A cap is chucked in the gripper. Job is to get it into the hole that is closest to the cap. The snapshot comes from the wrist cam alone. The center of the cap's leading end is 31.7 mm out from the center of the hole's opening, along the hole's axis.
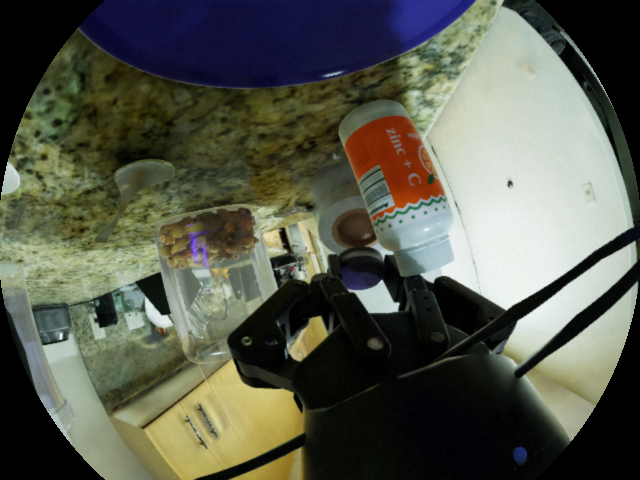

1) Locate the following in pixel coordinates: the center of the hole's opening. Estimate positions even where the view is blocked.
(359, 230)
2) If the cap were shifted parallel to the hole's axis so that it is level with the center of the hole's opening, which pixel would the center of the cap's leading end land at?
(356, 236)
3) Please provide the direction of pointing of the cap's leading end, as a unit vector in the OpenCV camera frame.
[0.02, -0.70, 0.71]
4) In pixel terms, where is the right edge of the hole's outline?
(381, 227)
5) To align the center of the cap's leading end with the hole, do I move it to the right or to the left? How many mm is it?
3.5 mm right
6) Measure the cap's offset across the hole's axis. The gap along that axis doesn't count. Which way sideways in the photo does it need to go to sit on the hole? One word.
right
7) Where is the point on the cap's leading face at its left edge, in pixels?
(334, 265)
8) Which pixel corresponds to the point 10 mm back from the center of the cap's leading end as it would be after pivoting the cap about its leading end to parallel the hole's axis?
(360, 272)
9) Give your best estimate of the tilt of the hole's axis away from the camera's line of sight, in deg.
42
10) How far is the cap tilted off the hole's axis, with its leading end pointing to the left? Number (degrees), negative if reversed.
1
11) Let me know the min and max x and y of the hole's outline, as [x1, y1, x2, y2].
[336, 212, 381, 246]
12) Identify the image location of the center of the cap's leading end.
(359, 262)
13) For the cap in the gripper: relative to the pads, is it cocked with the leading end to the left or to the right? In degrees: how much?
1° right
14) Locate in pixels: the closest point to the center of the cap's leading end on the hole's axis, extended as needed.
(362, 257)
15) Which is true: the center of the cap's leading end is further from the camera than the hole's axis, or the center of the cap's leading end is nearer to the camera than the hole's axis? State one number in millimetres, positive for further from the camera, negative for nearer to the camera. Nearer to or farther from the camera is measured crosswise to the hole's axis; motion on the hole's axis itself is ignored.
5.9
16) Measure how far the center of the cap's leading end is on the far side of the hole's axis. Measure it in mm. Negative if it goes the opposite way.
5.9
